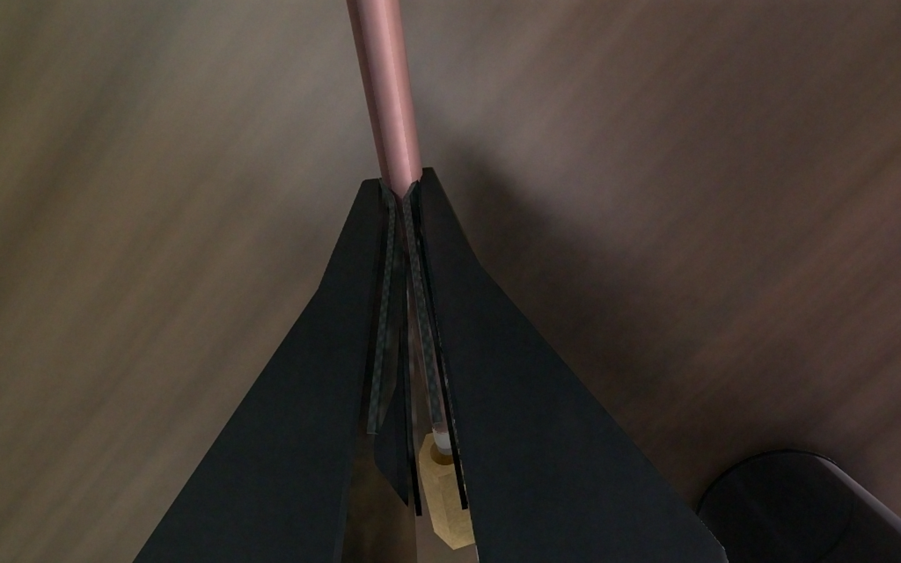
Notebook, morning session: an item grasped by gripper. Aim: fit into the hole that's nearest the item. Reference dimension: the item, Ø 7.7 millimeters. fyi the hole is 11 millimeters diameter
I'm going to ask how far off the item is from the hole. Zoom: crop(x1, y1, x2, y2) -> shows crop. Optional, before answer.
crop(390, 370, 520, 500)
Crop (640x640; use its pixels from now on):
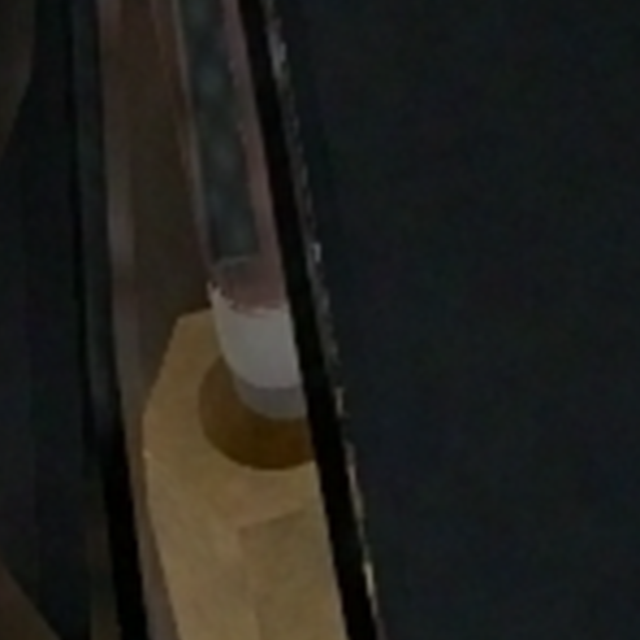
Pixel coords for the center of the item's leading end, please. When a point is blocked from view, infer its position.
[285, 376]
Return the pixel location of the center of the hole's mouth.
[278, 397]
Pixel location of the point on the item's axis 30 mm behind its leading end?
[244, 130]
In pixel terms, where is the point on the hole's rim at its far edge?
[266, 330]
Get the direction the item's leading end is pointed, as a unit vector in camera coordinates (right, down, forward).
[0.08, 0.69, 0.72]
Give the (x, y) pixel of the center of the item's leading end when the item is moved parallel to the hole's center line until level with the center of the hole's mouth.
[289, 399]
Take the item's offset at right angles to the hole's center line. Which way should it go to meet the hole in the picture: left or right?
Left
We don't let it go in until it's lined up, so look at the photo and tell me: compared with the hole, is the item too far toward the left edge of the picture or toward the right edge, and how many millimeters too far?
Toward the right edge, 0.7 mm
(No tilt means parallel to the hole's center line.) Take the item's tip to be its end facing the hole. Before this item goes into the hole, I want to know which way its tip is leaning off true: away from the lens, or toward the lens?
Away from the lens
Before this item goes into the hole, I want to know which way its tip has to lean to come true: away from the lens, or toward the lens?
Toward the lens
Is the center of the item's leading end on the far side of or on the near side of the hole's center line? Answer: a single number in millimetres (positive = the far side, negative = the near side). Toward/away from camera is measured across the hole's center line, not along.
-0.3
